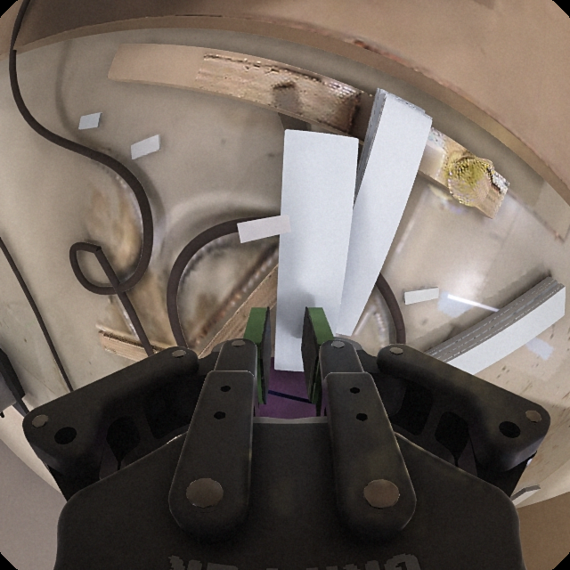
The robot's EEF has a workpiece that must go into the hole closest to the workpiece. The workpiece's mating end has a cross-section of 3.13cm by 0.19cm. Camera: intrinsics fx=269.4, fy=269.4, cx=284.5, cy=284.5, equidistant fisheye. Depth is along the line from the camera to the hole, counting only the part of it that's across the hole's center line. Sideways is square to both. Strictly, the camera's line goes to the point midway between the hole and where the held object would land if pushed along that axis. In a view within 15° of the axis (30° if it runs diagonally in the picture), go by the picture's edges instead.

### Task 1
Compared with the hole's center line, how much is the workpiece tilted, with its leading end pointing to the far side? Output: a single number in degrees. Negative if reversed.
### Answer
-6

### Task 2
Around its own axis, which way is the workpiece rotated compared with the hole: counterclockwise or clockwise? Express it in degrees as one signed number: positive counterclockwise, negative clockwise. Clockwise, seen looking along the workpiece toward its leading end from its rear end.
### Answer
2

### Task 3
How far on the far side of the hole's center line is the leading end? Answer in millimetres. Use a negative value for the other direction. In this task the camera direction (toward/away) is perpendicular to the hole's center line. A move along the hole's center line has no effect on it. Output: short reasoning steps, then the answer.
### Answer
Leading end at (301, 371), hole at (294, 398)
Gap along the axis ≈ 7.6 mm
Pushed straight in, it lands at (297, 379)
Its miss has a component of 18.1 px to the far side
Scale that way ≈ 1.3 px/mm
Offset = 18.1 / 1.3 = 13.9 mm
So: 13.9

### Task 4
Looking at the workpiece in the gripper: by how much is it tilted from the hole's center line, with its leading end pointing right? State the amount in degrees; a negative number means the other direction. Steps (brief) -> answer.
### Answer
Leading end at (301, 371)
50 mm back along its center line: (308, 287)
If it were straight, that would be at (333, 299)
The difference has a component of 28.5 px left
At about 2.1 px/mm, that's 28.5 / 2.1 = 13.6 mm
Its rear end leans asin(13.6 / 50) = 16° that way, so its leading end points right
So: 16
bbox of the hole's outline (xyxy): [265, 389, 321, 405]
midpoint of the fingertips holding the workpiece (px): (286, 329)
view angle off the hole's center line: 40°
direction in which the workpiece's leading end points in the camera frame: [-0.05, 0.95, 0.31]
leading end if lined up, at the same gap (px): (298, 389)
